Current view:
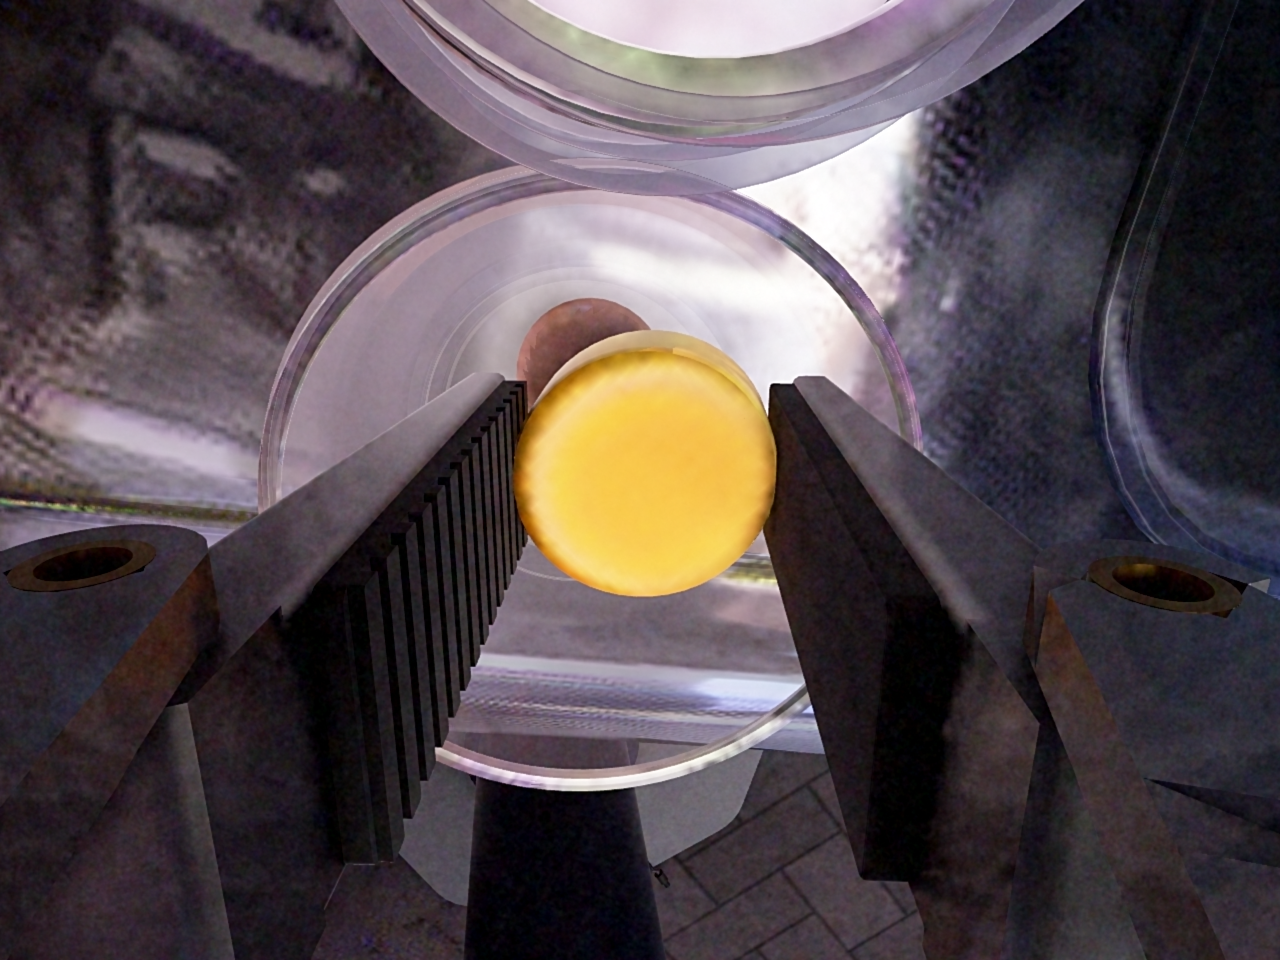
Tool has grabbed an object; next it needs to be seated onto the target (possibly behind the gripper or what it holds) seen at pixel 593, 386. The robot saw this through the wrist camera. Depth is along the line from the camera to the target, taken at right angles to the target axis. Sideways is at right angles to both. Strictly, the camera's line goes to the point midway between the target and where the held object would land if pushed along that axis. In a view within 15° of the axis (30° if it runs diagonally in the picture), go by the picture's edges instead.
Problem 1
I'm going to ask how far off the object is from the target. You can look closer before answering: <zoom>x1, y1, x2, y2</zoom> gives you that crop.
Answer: <zoom>430, 260, 840, 670</zoom>
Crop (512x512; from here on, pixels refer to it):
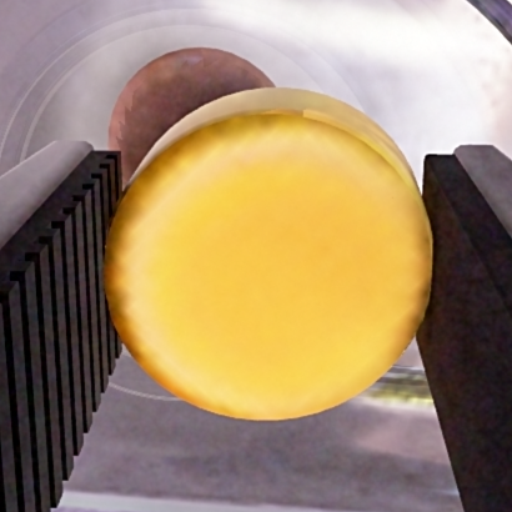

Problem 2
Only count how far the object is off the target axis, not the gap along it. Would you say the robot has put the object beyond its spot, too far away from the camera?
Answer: Yes

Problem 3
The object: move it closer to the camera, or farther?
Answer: Closer

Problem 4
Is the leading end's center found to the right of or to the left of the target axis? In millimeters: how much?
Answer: 3.9 mm right

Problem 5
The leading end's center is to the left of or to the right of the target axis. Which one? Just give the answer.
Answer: Right

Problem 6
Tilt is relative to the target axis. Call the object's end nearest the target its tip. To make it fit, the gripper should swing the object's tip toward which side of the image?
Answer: Left

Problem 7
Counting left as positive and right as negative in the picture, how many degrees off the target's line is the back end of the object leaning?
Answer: 8°
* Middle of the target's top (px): [204, 157]
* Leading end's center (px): [271, 233]
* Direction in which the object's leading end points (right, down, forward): [0.01, -0.34, 0.94]

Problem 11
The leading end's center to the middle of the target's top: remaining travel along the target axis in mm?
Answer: Can't tell exactly when looking along the axis: probably 14 to 29 mm. A side view would settle it.
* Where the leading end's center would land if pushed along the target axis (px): [245, 178]
